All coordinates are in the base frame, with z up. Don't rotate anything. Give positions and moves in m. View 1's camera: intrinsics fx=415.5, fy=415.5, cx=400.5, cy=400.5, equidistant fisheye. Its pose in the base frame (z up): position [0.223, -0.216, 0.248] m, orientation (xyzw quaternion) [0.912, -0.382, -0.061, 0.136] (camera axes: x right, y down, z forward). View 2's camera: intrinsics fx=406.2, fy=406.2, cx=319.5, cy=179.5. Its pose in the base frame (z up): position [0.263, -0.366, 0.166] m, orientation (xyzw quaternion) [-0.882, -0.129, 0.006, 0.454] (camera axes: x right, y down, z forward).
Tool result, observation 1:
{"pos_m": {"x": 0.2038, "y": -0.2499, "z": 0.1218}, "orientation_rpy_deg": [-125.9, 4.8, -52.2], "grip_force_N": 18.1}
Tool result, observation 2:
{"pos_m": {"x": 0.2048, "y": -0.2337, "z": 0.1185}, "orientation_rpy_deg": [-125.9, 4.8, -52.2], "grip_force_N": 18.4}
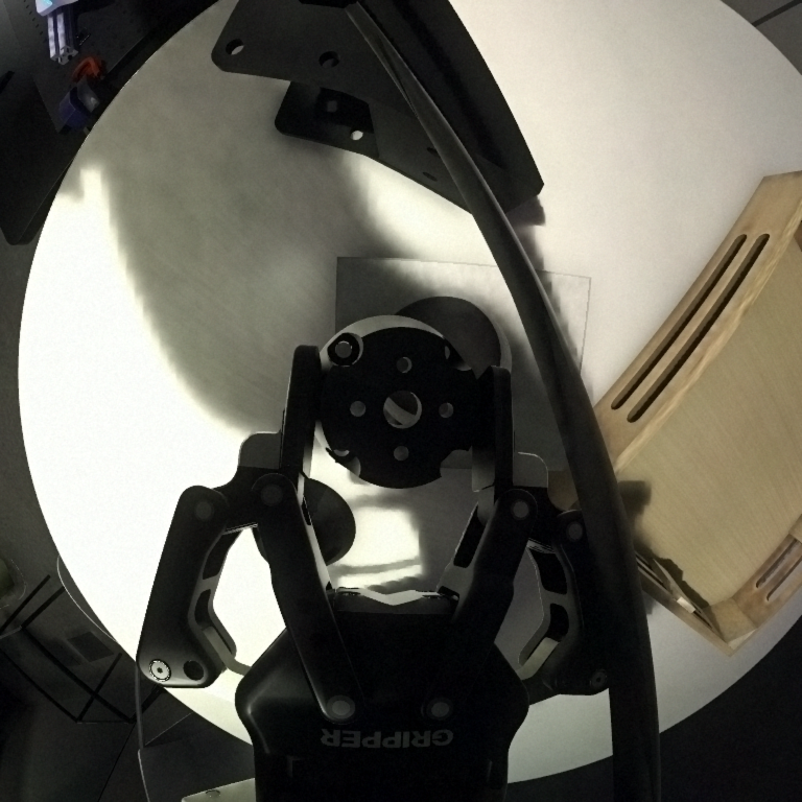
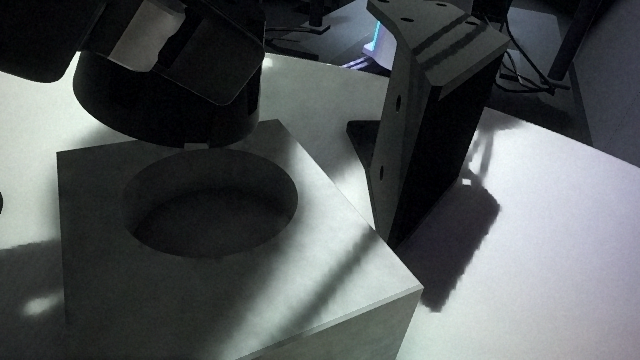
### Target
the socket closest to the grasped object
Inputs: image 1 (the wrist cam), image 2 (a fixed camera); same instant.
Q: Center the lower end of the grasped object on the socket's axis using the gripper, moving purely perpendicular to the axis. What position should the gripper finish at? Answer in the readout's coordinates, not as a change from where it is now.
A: {"x": 0.2241, "y": -0.2462, "z": 0.1185}

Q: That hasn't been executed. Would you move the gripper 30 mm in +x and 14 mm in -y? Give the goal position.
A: {"x": 0.2348, "y": -0.2477, "z": 0.1185}
